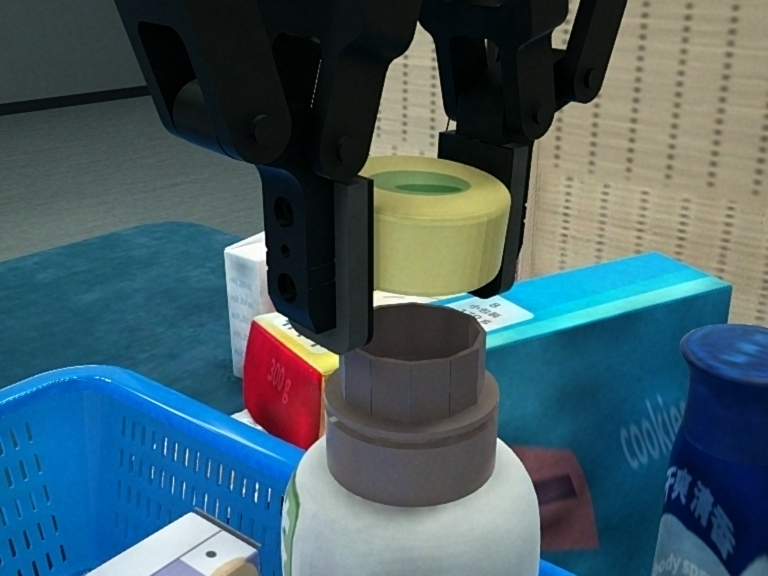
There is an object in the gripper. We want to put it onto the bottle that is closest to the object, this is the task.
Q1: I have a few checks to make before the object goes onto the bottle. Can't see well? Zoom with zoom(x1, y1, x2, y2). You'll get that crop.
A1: zoom(270, 110, 590, 430)
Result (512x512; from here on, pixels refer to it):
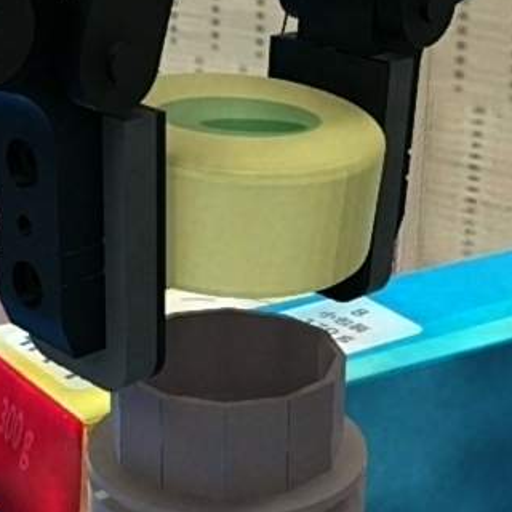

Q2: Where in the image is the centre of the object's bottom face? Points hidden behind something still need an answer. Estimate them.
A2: (225, 236)

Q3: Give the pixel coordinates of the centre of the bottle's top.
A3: (226, 353)

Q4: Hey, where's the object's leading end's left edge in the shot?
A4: (83, 223)

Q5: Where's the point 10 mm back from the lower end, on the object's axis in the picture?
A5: (232, 170)

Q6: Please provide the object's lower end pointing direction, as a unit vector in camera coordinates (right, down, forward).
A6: [-0.08, 0.89, 0.45]

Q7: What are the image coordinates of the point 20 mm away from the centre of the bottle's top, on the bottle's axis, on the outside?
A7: (227, 223)

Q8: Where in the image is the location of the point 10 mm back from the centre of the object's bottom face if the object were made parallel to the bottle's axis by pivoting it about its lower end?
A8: (226, 168)

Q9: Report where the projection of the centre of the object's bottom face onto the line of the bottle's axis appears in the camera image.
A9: (227, 237)

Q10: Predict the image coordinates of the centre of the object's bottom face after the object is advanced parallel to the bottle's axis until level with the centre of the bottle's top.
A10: (224, 351)

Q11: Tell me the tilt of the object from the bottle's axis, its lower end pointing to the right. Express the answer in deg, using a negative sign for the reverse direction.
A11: -5.1

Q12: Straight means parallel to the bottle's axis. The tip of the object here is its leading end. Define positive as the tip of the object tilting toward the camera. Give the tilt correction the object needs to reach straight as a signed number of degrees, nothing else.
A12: 4.9
